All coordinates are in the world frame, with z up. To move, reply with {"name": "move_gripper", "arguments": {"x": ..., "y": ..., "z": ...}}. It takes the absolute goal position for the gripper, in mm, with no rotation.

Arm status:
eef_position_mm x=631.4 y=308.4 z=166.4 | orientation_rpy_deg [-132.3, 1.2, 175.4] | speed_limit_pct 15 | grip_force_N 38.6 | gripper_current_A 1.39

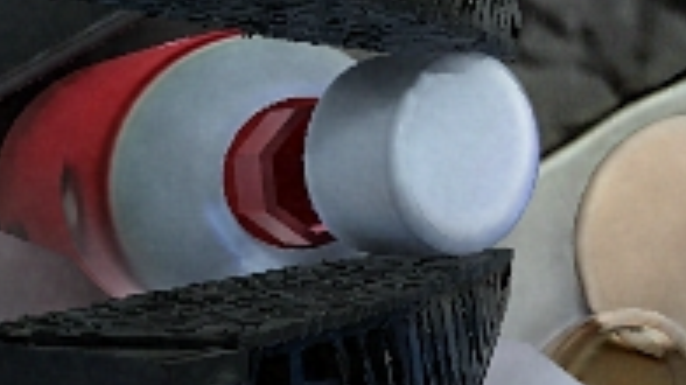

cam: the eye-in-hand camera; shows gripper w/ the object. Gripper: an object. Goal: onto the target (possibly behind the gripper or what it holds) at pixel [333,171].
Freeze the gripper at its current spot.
{"name": "move_gripper", "arguments": {"x": 631.4, "y": 308.4, "z": 166.4}}

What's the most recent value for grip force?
38.6 N
